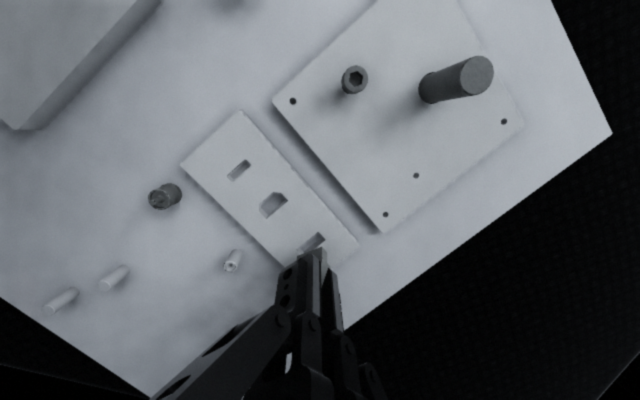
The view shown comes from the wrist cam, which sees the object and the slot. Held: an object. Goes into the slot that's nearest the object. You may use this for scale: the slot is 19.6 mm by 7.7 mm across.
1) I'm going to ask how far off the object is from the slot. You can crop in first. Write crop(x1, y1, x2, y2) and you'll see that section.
crop(270, 200, 370, 300)
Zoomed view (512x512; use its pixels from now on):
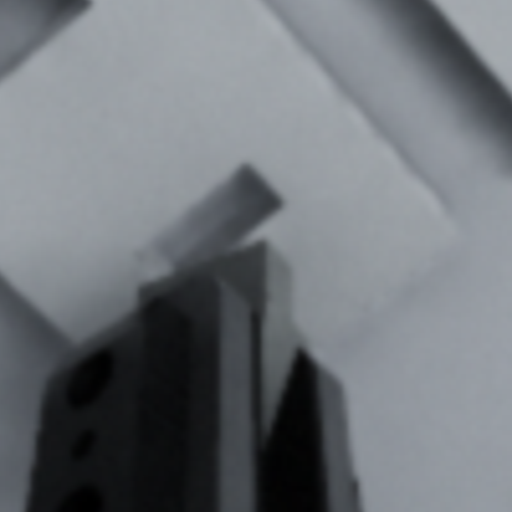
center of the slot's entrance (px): (208, 230)
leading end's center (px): (215, 278)
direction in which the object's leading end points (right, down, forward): [0.02, -0.59, 0.81]
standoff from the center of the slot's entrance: 10 mm
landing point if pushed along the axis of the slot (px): (212, 241)

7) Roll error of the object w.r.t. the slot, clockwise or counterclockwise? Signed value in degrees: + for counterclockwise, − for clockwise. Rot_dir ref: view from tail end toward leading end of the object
-10

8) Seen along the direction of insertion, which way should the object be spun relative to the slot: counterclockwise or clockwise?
It should be spun counterclockwise.

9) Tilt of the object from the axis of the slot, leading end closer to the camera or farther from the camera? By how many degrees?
20° closer

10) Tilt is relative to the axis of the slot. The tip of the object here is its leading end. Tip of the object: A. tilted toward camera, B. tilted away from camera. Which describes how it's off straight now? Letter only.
A

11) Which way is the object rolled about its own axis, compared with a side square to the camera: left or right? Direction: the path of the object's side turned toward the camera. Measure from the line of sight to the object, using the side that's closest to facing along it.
left
